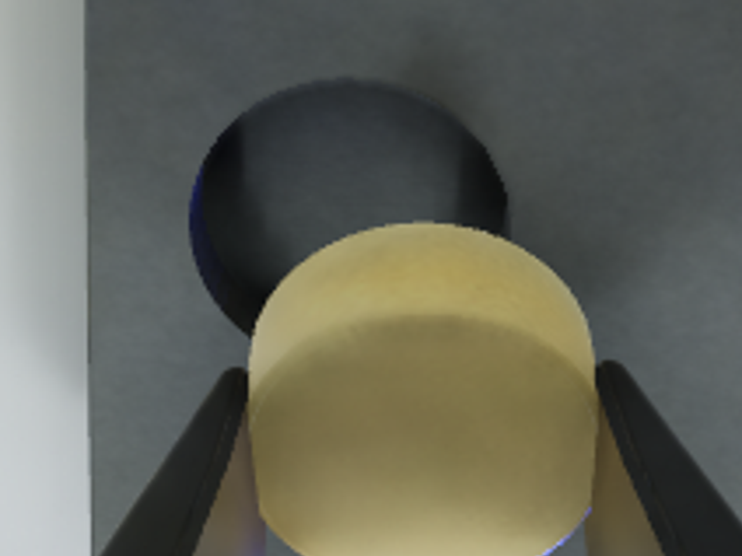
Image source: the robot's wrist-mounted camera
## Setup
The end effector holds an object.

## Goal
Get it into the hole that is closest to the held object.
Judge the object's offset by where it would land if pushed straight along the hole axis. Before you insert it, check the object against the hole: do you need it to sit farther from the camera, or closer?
Closer
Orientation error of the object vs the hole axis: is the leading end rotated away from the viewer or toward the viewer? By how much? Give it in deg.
7 degrees toward
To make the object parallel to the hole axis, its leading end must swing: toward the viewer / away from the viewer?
away
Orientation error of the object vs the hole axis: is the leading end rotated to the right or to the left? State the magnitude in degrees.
2 degrees left
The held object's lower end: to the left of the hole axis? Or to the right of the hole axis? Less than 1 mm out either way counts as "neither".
right
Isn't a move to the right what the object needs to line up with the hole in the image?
No
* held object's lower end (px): [420, 366]
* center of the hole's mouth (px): [348, 233]
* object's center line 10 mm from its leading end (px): [421, 436]
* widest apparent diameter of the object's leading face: 340 px
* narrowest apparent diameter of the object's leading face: 269 px
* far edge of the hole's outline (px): [341, 371]
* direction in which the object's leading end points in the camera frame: [0.04, -0.58, 0.82]
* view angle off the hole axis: 25 degrees
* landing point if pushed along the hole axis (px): [421, 286]
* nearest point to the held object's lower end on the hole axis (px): [338, 309]
